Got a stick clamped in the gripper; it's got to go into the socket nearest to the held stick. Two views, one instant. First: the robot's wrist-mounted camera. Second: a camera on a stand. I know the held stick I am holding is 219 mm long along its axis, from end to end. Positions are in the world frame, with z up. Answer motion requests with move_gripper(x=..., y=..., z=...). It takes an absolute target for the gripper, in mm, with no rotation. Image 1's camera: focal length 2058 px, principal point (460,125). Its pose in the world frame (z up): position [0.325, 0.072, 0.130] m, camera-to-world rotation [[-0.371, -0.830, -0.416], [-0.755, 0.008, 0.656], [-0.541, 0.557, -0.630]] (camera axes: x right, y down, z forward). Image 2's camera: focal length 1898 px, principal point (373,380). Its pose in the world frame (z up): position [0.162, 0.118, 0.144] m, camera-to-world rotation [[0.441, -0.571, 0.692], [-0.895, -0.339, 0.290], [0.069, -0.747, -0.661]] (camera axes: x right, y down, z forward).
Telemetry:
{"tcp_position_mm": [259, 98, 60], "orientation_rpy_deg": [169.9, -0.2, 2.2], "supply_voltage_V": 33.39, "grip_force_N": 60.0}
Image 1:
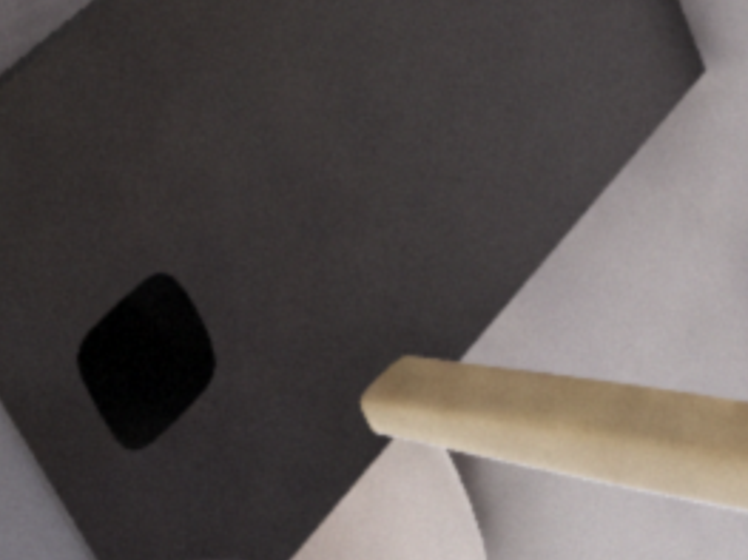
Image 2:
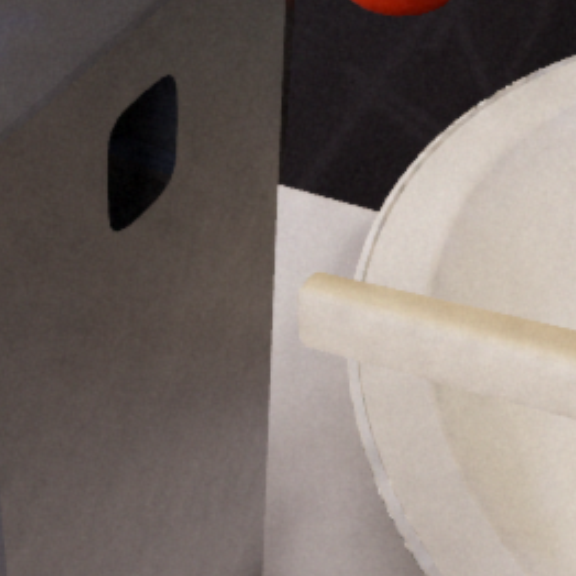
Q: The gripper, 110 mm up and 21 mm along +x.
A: move_gripper(x=280, y=98, z=170)
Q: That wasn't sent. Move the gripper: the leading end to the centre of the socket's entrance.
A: move_gripper(x=264, y=114, z=64)
